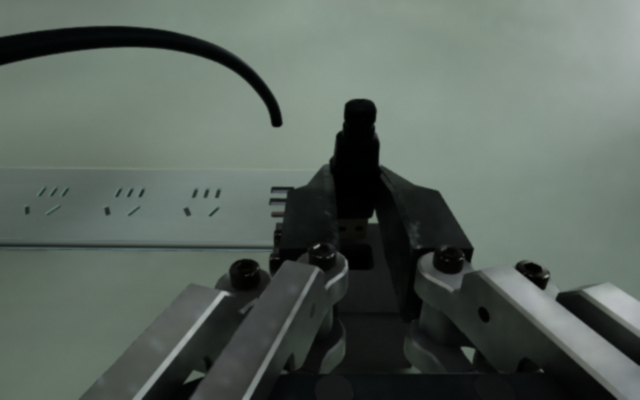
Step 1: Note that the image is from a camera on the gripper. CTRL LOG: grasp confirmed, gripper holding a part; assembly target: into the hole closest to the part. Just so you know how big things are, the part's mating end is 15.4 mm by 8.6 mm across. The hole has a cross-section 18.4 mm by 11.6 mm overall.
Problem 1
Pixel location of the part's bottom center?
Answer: [348, 234]
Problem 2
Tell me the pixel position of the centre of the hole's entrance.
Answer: [346, 256]
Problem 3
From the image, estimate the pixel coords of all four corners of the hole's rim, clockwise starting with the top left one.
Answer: [320, 243], [371, 243], [374, 270], [320, 269]
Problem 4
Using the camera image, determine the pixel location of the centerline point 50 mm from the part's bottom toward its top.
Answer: [359, 117]
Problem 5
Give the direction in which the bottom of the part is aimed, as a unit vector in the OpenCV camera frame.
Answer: [-0.01, 0.71, 0.70]
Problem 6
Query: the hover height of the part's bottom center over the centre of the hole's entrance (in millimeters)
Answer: 0.1 mm
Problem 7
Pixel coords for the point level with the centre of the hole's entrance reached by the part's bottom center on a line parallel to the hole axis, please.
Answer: [348, 234]
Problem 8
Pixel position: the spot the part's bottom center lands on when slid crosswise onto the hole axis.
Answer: [346, 256]
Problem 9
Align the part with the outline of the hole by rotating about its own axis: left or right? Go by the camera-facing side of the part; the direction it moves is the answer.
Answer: left
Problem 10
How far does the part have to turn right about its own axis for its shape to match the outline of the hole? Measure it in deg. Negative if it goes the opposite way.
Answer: -2.9
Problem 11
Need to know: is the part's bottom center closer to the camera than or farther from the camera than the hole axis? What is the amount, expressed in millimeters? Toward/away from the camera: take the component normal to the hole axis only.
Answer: farther, 10.0 mm
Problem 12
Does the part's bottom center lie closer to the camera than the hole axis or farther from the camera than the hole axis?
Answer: farther
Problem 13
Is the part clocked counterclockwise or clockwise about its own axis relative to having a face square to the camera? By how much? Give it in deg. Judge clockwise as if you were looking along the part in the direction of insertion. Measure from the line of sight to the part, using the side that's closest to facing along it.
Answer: counterclockwise, 9.8°
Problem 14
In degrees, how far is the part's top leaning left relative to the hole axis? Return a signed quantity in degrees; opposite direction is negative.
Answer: -0.1
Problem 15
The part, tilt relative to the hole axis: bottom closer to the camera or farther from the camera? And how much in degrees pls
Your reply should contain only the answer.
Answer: farther, 0.4°
